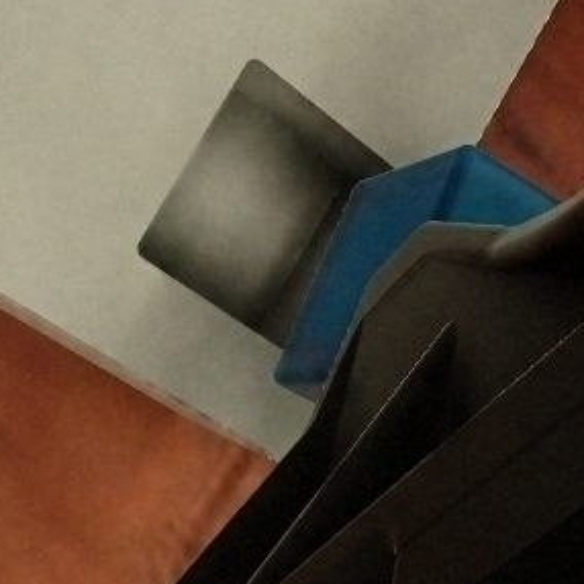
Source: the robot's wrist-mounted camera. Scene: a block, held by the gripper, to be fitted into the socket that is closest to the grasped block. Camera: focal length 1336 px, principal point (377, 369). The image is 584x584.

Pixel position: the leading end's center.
(402, 328)
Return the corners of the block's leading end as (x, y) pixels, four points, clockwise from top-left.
(353, 178), (525, 281), (449, 474), (266, 381)
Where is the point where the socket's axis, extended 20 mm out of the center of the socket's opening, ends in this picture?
(351, 226)
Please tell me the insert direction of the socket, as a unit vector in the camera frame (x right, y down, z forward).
[-0.53, -0.17, 0.83]
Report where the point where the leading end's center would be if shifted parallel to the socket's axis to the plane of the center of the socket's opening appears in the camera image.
(355, 315)
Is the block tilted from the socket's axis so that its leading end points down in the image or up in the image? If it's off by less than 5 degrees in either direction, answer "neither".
down
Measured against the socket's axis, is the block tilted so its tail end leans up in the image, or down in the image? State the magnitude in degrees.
up, 11 degrees
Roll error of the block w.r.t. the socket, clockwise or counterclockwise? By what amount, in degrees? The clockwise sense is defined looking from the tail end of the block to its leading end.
counterclockwise, 4 degrees
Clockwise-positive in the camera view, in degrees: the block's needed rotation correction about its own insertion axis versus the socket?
4°
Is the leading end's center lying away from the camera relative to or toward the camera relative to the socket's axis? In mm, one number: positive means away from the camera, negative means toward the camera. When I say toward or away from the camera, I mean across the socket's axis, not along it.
15.9
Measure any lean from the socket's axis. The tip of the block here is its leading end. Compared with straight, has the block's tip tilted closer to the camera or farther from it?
Farther from the camera.
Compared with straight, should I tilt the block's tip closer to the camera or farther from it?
Closer to the camera.
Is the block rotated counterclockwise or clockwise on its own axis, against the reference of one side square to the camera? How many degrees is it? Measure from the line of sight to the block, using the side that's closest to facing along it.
clockwise, 32 degrees
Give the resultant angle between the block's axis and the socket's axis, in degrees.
13 degrees
